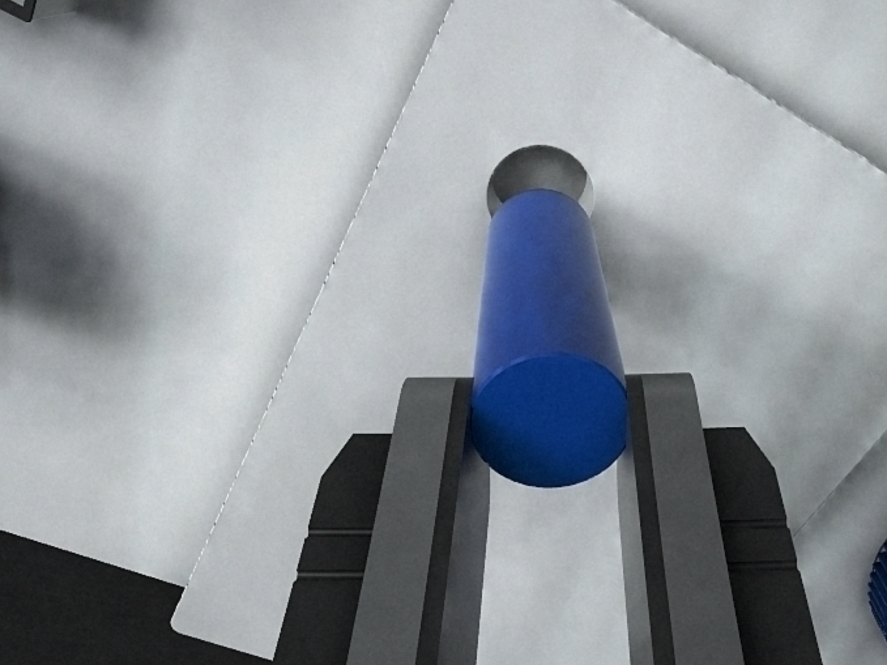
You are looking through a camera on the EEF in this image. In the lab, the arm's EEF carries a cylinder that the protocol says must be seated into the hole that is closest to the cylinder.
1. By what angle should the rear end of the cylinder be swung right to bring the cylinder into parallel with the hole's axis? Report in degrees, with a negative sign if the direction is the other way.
0
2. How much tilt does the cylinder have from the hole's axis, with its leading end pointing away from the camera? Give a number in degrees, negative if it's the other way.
-1
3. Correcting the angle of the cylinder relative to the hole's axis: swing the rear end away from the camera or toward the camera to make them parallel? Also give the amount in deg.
1 degree toward
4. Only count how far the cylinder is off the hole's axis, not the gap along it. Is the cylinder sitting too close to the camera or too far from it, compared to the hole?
Too far
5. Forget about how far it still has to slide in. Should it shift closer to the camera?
Yes
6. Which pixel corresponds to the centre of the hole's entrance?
[540, 198]
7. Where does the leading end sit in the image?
[540, 238]
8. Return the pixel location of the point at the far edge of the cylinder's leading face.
[544, 286]
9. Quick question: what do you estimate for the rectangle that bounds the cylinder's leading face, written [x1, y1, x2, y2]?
[487, 187, 593, 286]
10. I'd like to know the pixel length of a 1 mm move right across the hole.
6.3
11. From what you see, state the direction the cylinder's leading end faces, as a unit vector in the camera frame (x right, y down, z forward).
[-0.07, -0.49, 0.87]
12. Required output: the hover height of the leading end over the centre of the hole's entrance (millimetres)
9
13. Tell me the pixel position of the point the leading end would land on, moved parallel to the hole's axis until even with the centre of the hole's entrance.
[539, 217]
